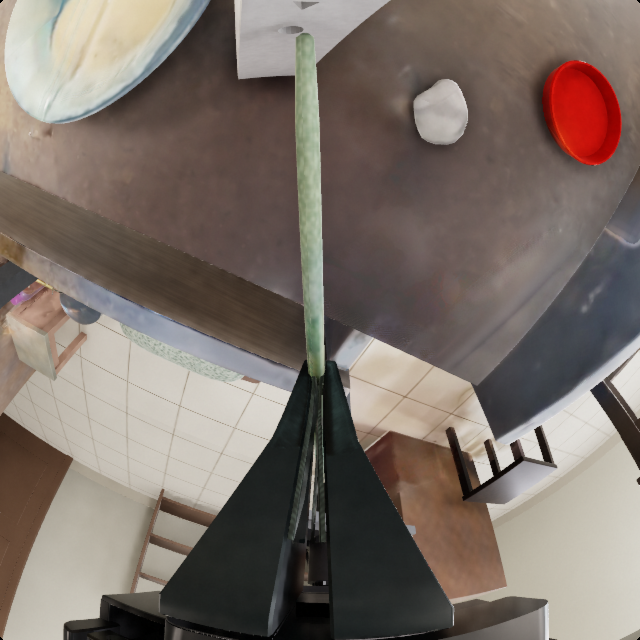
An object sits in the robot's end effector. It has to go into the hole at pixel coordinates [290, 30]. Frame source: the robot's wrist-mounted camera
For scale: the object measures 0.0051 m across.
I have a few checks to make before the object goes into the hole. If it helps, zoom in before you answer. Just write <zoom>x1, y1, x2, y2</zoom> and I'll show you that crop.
<zoom>220, 0, 410, 190</zoom>
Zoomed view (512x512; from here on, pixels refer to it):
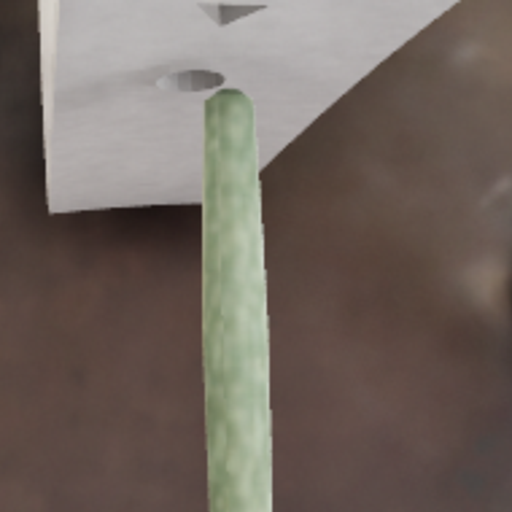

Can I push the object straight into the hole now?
No. Shift the object 3.0 mm left and 5.3 mm away from the camera. Then guide it straight in.

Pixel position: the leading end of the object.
[228, 91]

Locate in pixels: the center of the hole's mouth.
[191, 81]

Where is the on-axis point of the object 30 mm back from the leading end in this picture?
[238, 431]

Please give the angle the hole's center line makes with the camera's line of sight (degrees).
69°

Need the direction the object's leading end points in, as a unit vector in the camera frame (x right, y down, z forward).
[-0.02, -0.84, -0.53]

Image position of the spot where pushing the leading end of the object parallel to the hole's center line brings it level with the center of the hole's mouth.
[226, 58]
